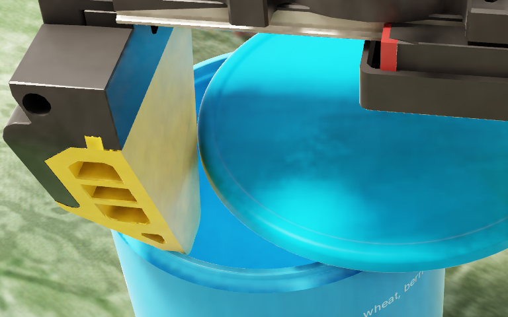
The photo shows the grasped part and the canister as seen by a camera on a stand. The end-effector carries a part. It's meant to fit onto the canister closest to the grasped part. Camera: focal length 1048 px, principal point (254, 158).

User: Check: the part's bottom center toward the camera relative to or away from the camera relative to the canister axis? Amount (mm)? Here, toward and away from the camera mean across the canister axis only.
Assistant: toward, 4 mm
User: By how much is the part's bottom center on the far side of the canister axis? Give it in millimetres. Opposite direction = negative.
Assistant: -4
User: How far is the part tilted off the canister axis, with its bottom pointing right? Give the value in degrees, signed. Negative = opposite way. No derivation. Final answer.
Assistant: -1
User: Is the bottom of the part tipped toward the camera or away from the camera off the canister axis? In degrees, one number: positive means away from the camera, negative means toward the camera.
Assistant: 0
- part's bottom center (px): (390, 123)
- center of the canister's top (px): (272, 146)
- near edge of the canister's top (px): (272, 275)
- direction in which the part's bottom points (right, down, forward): [0.09, 0.71, 0.70]
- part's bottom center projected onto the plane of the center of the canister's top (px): (390, 151)
